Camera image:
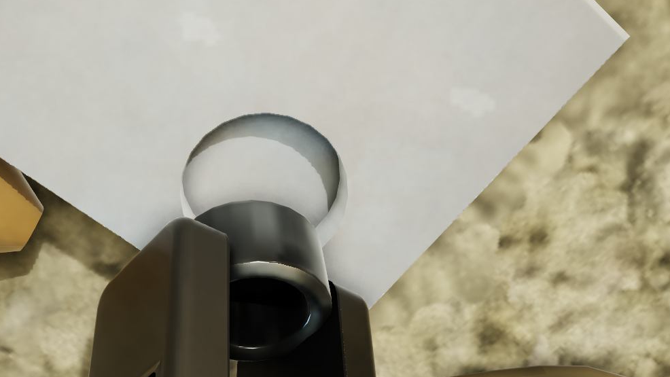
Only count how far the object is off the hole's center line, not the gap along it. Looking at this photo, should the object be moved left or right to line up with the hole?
It should be moved right.

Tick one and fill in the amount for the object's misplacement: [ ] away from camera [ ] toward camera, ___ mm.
Away from camera, 5.7 mm

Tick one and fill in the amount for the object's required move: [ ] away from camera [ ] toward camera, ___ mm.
Toward camera, 5.7 mm

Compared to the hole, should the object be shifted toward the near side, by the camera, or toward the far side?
Toward the near side, 5.7 mm.

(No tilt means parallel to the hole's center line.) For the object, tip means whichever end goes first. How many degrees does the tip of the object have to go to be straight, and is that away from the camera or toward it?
20°, away from the camera
